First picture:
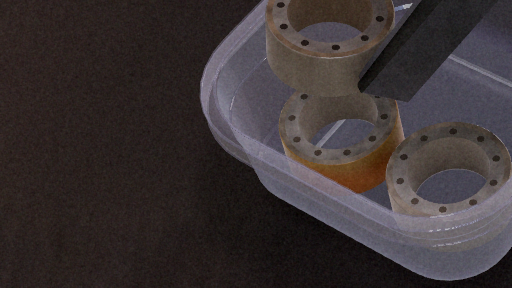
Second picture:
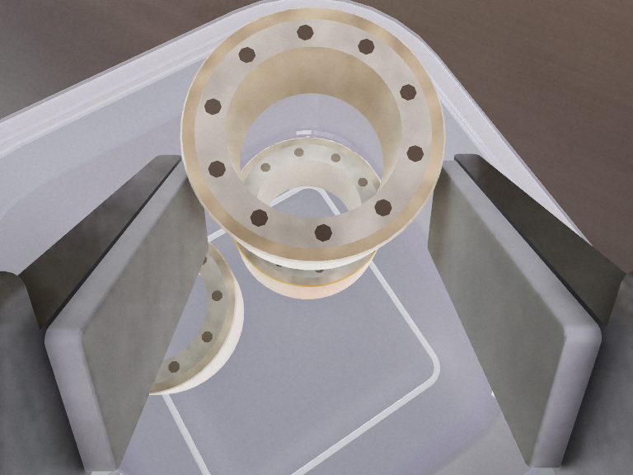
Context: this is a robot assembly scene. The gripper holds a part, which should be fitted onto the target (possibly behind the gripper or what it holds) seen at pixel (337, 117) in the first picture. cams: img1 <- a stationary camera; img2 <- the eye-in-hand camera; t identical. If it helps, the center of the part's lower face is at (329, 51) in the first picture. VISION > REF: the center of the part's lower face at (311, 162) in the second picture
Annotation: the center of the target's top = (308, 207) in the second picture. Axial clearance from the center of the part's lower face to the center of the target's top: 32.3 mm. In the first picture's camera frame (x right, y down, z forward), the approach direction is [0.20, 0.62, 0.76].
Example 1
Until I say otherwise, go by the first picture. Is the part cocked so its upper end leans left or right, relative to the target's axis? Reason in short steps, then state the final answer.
Leading end at (329, 51)
10 mm back along its center line: (329, 29)
If it were straight, that would be at (324, 31)
The difference has a component of 5.6 px right
At about 3.14 px/mm, that's 5.6 / 3.14 = 1.8 mm
Its upper end leans asin(1.8 / 10) = 10° that way, so its leading end points left
Final answer: right

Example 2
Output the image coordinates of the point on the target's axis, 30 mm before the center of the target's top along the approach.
(322, 59)

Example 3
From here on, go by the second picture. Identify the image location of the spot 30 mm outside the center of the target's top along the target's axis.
(312, 153)

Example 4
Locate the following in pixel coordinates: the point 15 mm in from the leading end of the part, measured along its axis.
(313, 136)

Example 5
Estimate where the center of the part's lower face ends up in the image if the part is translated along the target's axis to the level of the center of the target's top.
(308, 218)

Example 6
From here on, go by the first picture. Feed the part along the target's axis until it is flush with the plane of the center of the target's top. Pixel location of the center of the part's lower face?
(346, 114)
